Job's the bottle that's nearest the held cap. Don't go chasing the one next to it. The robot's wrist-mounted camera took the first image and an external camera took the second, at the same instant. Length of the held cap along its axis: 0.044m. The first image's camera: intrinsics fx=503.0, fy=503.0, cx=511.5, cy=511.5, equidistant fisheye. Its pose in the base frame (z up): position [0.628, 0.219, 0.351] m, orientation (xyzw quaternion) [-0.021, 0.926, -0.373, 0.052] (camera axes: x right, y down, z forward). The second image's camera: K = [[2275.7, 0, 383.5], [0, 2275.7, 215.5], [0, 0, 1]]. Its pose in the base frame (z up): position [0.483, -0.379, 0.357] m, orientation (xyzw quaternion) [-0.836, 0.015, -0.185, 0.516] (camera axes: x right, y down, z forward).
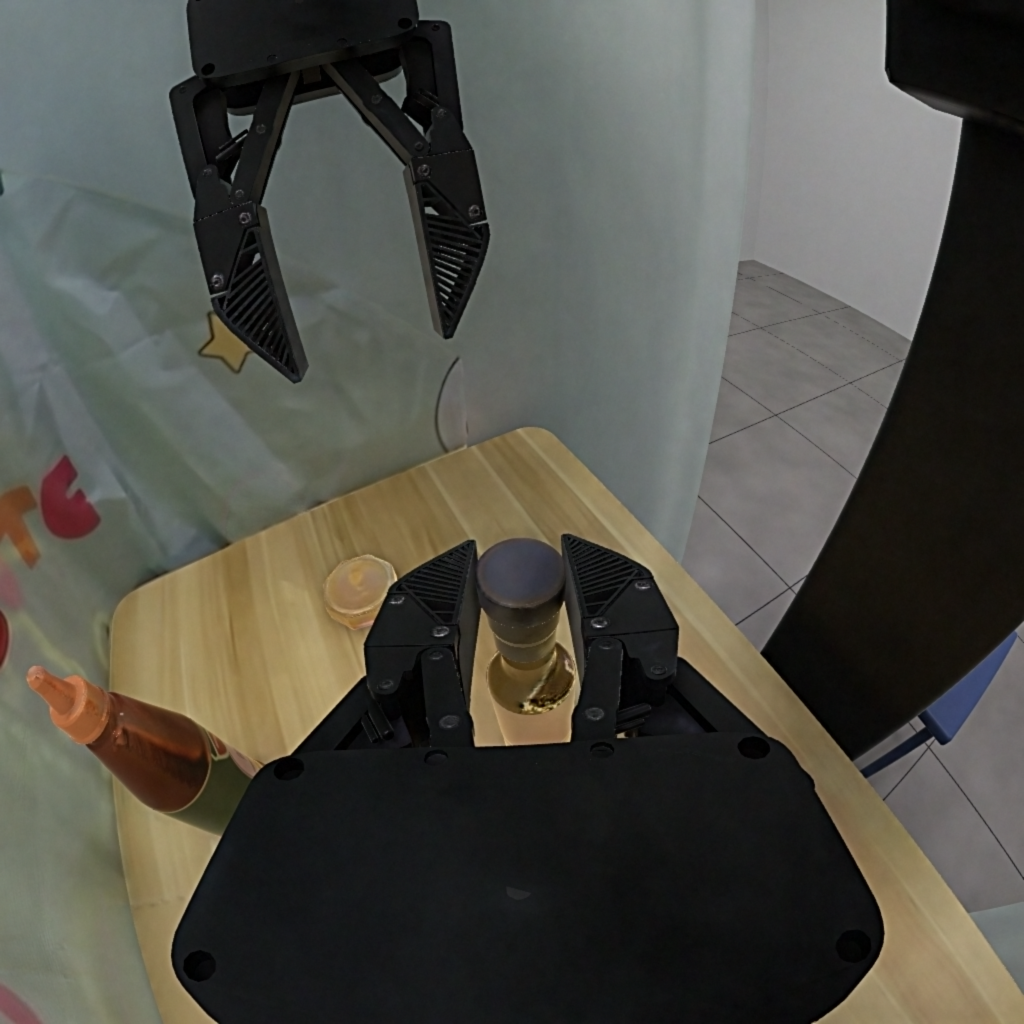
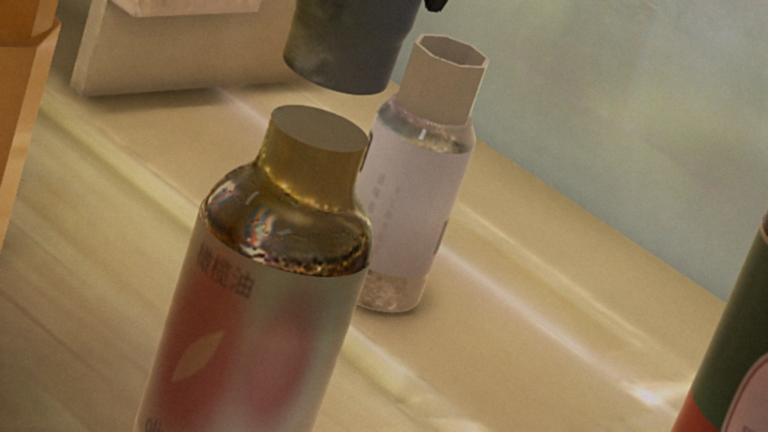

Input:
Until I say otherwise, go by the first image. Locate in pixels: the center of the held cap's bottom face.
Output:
[525, 636]

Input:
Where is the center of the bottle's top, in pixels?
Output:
[527, 646]

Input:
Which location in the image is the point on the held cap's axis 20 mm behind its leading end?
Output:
[522, 609]

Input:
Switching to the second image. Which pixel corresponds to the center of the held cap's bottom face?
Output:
[334, 70]

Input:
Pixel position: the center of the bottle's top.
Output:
[320, 128]

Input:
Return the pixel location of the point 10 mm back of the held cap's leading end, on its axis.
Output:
[346, 33]

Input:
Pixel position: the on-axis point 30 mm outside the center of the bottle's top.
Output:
[355, 16]

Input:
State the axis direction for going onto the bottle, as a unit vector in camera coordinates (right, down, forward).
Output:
[-0.29, 0.87, 0.40]

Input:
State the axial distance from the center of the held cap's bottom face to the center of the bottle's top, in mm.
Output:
14.5

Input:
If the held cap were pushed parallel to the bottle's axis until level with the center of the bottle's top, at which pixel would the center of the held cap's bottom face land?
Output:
[318, 122]

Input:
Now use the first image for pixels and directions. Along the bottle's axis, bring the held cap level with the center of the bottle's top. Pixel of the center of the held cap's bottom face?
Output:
[526, 651]

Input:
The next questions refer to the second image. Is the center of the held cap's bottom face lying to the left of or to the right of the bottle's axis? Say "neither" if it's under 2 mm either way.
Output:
neither

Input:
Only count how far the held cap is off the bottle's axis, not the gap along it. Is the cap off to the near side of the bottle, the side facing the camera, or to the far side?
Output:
far

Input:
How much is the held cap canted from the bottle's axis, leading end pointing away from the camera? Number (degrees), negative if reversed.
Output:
2

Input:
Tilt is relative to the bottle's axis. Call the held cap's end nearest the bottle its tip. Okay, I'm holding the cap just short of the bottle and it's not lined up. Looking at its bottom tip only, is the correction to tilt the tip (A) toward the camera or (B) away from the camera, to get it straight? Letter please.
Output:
A

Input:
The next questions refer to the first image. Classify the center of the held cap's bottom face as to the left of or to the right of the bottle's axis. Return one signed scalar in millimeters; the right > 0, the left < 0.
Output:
-0.6

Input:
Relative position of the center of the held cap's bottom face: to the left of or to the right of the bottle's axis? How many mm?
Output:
0.6 mm left
